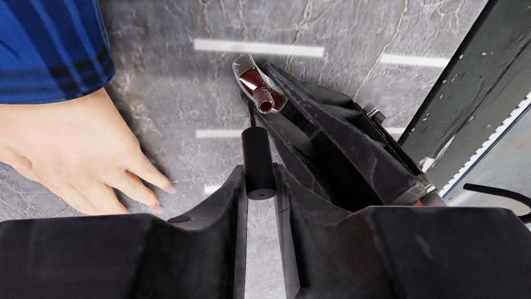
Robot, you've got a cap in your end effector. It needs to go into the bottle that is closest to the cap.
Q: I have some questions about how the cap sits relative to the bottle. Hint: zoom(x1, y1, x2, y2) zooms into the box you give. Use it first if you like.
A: zoom(200, 70, 300, 170)
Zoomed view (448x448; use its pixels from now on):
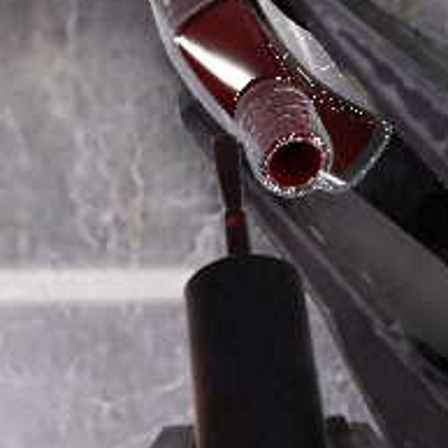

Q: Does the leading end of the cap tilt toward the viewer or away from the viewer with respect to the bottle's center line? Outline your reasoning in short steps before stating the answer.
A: If it were straight, the cap would be seen about 33° from end-on
It's seen about 48° from end-on
Its rear end leans 48 - 33 = 15° away from the viewer, so its leading end points toward the viewer
Answer: Toward

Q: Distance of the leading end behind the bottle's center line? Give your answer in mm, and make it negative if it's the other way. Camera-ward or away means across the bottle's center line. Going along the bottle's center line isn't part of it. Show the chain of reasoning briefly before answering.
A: Leading end at (224,139), bottle at (295,164)
Gap along the axis ≈ 1.3 mm
Pushed straight in, it lands at (222,134)
Its miss has a component of 52.3 px toward the viewer
Scale that way ≈ 6.12 px/mm
Offset = 52.3 / 6.12 = 8.5 mm
Answer: -8.5

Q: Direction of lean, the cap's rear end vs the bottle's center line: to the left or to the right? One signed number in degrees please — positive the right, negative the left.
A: -8

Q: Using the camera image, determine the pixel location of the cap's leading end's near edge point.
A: (220,129)

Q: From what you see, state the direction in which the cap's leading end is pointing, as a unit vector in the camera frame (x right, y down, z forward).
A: [-0.12, -0.85, 0.52]
